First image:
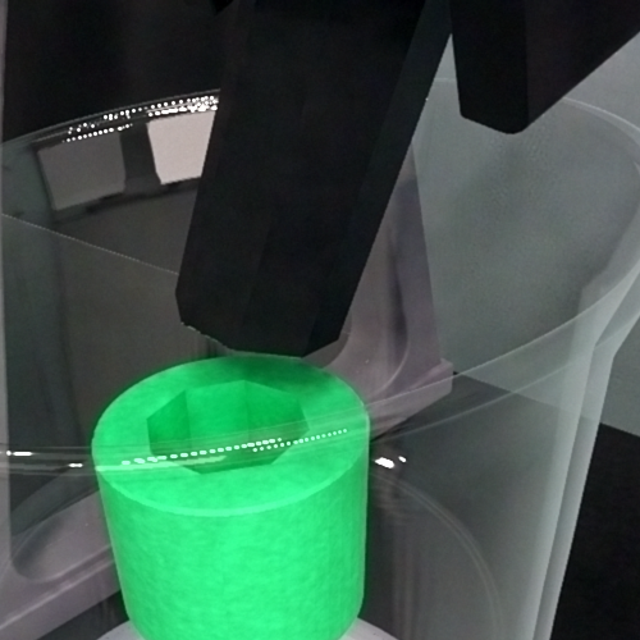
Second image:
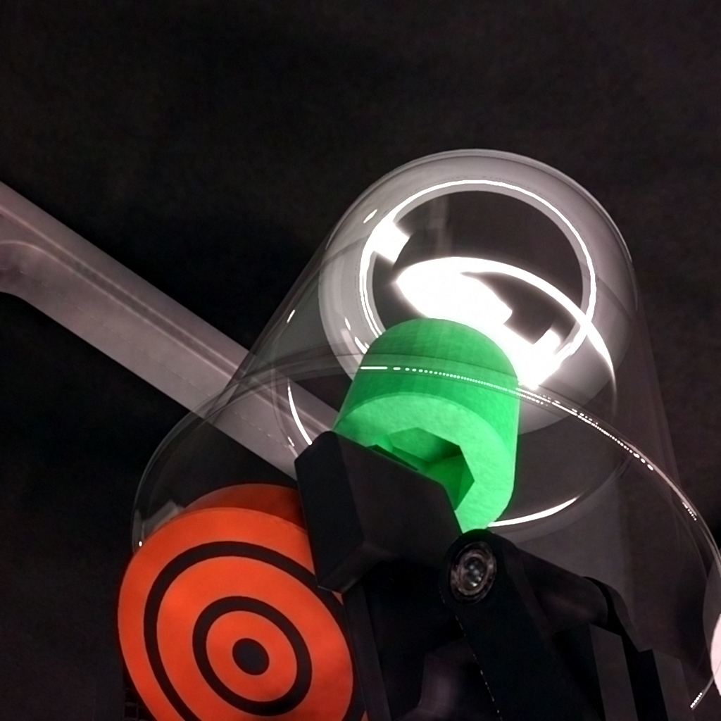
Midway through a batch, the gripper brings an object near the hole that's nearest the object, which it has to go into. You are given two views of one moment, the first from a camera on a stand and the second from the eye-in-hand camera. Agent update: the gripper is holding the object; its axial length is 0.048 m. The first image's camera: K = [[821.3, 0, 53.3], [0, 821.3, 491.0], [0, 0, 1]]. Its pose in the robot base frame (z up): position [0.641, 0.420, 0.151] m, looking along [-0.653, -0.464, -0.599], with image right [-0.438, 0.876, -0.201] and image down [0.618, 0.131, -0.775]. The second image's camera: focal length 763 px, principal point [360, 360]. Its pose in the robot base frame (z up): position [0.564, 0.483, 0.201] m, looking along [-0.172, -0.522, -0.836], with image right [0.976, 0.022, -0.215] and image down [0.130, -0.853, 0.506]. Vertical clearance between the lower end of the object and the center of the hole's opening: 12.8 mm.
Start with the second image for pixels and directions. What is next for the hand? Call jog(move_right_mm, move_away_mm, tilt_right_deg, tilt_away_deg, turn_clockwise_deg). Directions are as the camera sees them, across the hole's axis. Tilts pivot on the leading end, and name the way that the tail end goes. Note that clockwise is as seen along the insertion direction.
jog(6.3, 2.0, 10, 15, 0)
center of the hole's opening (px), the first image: [224, 424]
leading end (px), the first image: [253, 318]
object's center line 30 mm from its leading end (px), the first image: [328, 62]
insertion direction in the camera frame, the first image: [0.20, 0.78, 0.60]
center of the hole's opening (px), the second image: [416, 473]
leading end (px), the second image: [373, 500]
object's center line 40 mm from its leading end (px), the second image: [278, 621]
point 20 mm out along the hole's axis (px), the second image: [398, 547]
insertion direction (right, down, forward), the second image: [0.21, -0.51, 0.84]
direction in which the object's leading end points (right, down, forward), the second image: [0.32, -0.22, 0.92]
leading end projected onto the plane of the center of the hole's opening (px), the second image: [386, 456]
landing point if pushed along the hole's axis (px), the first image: [258, 401]
